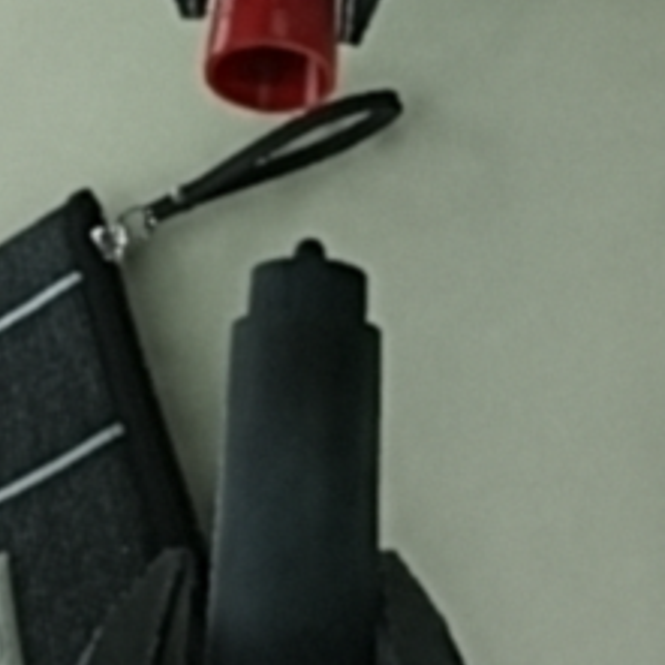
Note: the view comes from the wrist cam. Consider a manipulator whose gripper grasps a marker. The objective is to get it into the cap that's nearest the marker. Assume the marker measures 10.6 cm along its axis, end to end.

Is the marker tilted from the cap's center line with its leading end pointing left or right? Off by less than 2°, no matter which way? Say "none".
none
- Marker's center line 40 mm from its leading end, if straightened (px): (293, 579)
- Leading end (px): (310, 237)
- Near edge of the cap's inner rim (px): (271, 45)
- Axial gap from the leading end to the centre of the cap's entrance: 24.3 mm
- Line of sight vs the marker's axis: 70°
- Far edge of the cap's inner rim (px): (269, 110)
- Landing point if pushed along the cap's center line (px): (317, 82)
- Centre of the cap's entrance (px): (270, 79)
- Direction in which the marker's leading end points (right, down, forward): [0.04, -0.87, 0.50]
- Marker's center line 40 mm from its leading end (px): (295, 583)
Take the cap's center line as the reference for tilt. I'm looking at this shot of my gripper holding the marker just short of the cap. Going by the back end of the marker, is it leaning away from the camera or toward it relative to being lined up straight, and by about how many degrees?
Away from the camera, 5°
